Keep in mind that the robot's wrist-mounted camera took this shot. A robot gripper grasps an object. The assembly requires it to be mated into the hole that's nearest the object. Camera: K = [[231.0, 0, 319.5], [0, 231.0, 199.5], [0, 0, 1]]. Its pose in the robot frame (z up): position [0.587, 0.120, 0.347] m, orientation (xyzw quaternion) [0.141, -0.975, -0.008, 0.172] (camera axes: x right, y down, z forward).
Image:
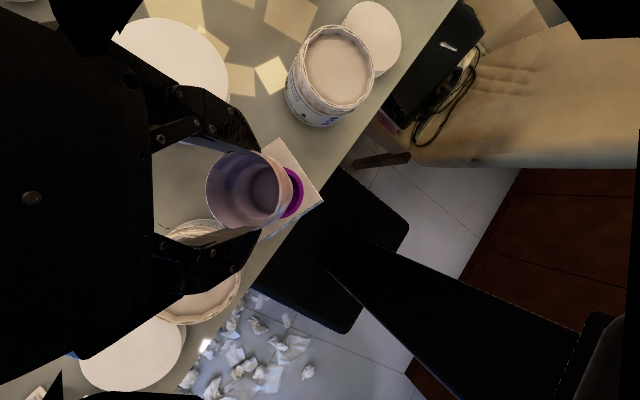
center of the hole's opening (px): (277,192)
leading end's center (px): (271,190)
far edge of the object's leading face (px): (251,183)
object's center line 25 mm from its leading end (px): (260,190)
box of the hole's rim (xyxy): [256, 170, 299, 214]
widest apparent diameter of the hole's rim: 44 px
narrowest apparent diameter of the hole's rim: 43 px
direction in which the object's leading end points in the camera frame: [0.20, -0.05, 0.98]
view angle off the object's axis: 23 degrees

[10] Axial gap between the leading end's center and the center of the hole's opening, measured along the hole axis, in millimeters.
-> Hard to tell from this far: about 3 to 30 mm. A closer look would help.
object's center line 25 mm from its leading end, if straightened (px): (263,187)
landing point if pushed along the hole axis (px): (277,192)

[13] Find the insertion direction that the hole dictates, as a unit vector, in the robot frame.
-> [-0.42, 0.00, -0.91]

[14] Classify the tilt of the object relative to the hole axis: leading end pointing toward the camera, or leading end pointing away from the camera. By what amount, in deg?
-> 5 degrees toward

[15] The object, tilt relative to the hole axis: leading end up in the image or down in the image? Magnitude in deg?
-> 8 degrees up

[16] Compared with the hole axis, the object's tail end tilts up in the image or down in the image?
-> down

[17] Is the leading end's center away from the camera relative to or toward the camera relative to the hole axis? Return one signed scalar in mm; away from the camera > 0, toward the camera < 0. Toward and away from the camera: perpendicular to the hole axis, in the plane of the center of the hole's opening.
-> 0.4
